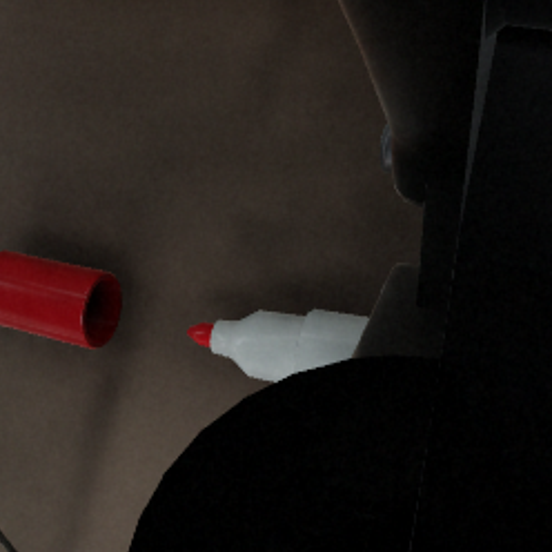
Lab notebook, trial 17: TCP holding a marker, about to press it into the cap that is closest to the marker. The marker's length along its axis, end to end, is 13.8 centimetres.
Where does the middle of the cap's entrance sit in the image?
(102, 311)
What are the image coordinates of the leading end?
(188, 331)
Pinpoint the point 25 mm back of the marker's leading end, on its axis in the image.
(310, 353)
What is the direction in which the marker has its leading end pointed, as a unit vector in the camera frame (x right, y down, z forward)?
[-0.98, -0.13, 0.14]
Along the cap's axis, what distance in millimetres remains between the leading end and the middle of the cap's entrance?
22.2 mm
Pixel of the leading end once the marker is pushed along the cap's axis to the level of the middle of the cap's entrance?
(94, 310)
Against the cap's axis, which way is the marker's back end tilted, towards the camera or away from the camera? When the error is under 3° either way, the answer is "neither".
neither
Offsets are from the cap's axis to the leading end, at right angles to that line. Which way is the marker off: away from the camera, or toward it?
toward
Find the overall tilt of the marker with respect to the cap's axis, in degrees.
1°
